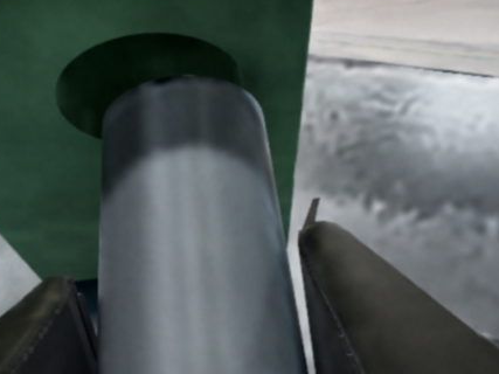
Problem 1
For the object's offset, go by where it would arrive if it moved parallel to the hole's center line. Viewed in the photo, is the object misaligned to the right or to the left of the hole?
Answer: Right

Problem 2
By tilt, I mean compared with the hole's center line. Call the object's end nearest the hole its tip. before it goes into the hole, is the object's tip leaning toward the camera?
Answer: no

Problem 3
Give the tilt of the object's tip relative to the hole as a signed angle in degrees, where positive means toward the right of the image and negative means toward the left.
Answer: +2.1°

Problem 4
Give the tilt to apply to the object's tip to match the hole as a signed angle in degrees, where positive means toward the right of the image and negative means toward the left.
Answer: -2.1°
